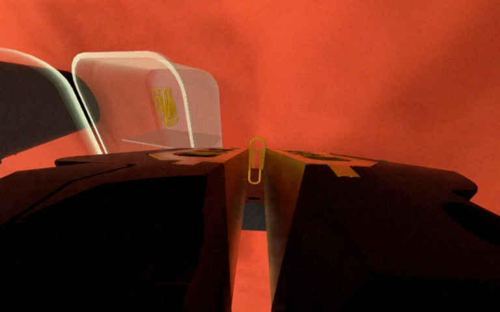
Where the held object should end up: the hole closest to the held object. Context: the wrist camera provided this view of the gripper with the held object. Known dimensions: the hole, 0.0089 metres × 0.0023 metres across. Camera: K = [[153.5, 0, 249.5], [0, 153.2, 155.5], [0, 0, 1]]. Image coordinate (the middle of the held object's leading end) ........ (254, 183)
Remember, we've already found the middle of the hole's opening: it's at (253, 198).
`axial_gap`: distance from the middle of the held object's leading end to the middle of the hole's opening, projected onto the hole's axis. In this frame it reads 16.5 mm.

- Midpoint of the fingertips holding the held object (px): (256, 160)
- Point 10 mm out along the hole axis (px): (254, 187)
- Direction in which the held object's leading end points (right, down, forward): [-0.02, 0.80, 0.60]
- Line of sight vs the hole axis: 48°
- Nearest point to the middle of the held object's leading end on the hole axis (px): (254, 179)
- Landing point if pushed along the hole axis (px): (253, 202)
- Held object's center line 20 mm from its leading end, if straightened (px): (254, 156)
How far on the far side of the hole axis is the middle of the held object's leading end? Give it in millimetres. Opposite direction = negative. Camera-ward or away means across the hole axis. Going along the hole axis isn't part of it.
-4
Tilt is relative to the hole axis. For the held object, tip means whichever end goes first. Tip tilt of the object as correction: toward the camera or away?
As correction, the tip should be tilted 10° toward the camera.
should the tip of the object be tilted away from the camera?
no
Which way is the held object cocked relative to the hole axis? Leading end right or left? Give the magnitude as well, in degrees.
1° left
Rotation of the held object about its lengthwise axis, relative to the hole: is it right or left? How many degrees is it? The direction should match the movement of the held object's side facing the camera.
Can't tell exactly from this view: somewhere between 15° left and 17° right. A closer look or another angle would help.
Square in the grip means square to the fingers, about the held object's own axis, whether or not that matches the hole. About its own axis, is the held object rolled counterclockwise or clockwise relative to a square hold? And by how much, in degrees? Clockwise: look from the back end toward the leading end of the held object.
Can't tell exactly from this view: probably between 9° clockwise and 22° counterclockwise. A closer look or another angle would help.
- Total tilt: 10°
